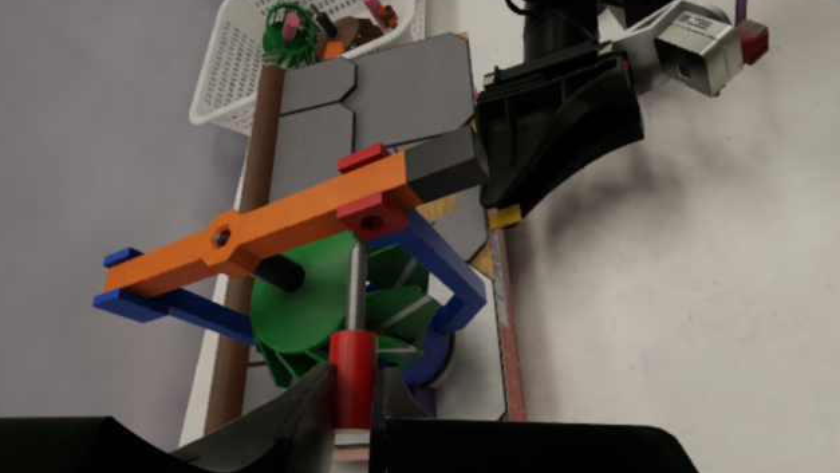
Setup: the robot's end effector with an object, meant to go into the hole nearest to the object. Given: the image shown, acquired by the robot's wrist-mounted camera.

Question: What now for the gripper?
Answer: Tilt the object's tail end 2° right and 3° toward the camera, pivoting on its leading end. Shift the object 5 mm right and 1 mm away from the camera. Then push it straight in.
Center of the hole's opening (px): [372, 223]
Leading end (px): [358, 244]
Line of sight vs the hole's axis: 57°
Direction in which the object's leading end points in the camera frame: [0.00, -0.91, 0.41]
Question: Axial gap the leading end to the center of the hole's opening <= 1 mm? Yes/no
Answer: No
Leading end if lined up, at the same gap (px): [373, 245]
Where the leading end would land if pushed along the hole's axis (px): [358, 221]
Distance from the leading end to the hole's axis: 5 mm
